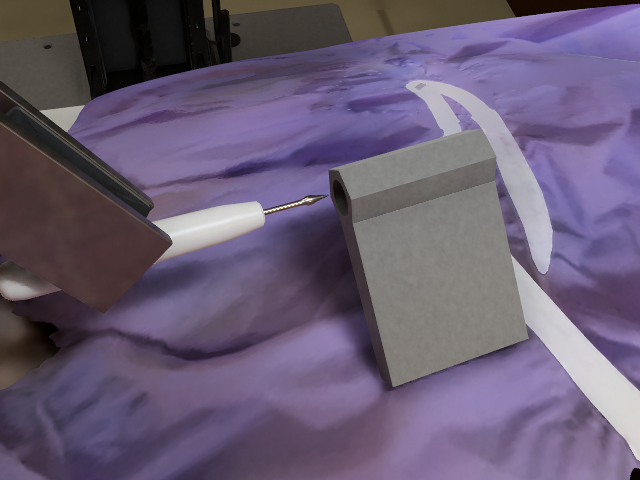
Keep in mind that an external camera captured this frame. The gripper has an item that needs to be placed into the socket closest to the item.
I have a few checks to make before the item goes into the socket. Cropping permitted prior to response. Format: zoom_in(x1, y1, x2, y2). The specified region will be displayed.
zoom_in(180, 110, 360, 290)
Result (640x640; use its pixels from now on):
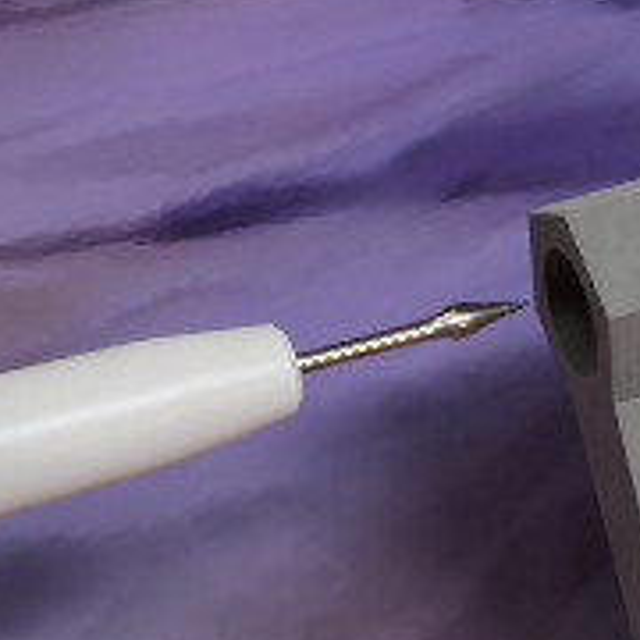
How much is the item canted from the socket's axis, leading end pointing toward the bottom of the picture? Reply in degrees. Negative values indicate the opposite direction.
1
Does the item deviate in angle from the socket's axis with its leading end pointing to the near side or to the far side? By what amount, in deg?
far side, 1 degree
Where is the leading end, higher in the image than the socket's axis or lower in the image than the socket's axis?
higher
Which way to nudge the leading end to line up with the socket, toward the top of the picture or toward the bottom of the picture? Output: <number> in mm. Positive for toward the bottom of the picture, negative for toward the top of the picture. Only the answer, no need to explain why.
1.7
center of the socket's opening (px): (570, 313)
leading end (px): (528, 302)
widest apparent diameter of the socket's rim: 137 px
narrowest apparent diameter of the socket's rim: 40 px
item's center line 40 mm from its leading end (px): (25, 438)
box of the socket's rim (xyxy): [543, 247, 598, 379]
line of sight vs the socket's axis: 73 degrees
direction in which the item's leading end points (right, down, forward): [0.92, -0.26, 0.28]
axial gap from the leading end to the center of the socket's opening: 3.0 mm
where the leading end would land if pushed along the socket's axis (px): (564, 291)
